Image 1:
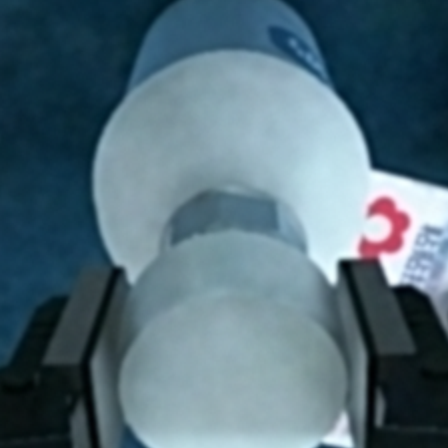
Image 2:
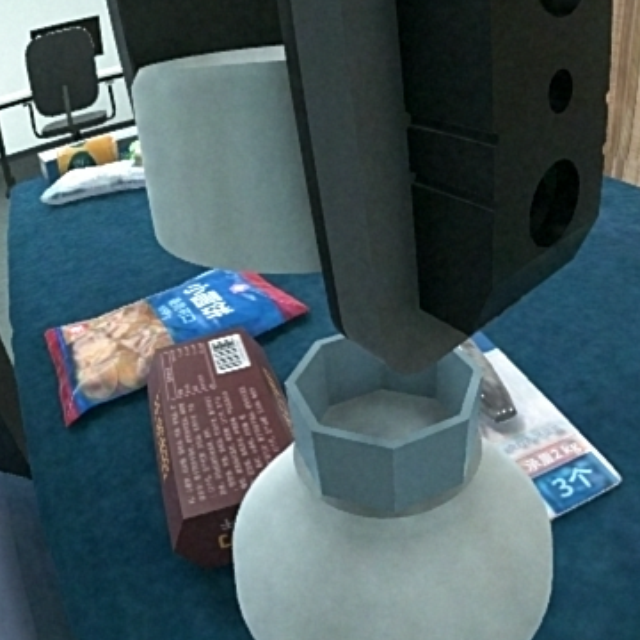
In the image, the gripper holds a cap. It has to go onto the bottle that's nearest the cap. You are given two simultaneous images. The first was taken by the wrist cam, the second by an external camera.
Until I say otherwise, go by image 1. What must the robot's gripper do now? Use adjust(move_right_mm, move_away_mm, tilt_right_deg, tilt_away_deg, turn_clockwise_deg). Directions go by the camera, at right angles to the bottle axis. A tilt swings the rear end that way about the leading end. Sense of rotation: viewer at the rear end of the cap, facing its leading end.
adjust(0.5, 10.0, 0, -2, 0)
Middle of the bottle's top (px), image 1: [233, 289]
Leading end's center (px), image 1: [232, 328]
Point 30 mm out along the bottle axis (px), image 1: [235, 376]
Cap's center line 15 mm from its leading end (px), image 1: [233, 383]
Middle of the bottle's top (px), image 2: [385, 376]
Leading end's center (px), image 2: [313, 203]
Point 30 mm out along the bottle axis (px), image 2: [378, 185]
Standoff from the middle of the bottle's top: 30.4 mm
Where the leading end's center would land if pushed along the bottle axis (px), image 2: [333, 407]
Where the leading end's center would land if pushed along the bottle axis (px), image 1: [230, 243]
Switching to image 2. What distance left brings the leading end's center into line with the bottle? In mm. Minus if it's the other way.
-7.9
